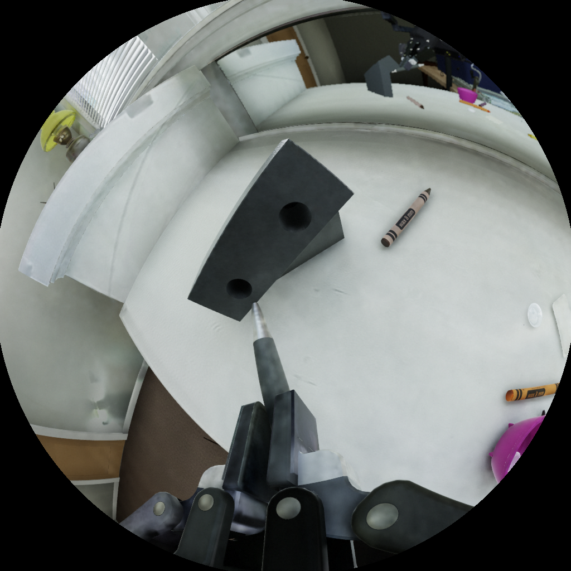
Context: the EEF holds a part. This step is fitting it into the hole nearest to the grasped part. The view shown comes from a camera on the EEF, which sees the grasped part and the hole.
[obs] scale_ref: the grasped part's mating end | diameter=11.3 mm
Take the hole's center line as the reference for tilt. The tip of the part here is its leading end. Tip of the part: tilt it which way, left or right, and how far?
11.4° to the right
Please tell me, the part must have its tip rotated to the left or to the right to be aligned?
To the right.
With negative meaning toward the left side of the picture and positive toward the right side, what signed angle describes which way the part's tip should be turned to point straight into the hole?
+11.4°
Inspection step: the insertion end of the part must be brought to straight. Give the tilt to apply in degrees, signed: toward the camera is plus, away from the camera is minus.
-5.3°
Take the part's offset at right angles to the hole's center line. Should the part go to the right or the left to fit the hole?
It should go to the left.
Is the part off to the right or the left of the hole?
It's off to the right.
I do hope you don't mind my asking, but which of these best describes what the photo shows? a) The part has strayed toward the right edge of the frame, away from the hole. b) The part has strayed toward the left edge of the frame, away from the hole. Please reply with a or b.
a
